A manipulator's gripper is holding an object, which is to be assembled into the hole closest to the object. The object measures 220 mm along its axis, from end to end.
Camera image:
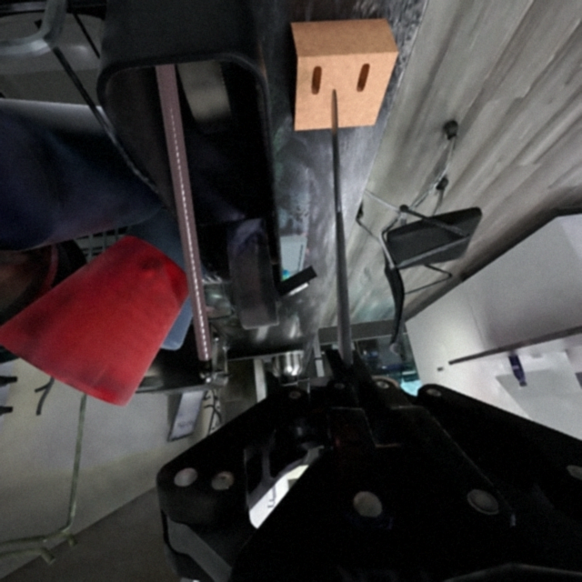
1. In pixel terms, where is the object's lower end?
(333, 92)
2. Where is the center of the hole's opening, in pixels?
(316, 81)
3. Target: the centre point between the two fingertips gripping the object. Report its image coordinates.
(340, 367)
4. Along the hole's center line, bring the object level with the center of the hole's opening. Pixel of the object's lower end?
(327, 68)
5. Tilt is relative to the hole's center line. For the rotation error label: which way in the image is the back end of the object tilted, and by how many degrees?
Left, 8°
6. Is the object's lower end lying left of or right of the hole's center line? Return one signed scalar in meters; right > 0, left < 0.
+0.010
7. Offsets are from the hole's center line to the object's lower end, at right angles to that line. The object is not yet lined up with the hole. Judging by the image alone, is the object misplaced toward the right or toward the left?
Toward the right
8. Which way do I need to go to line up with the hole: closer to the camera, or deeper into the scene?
Deeper into the scene.
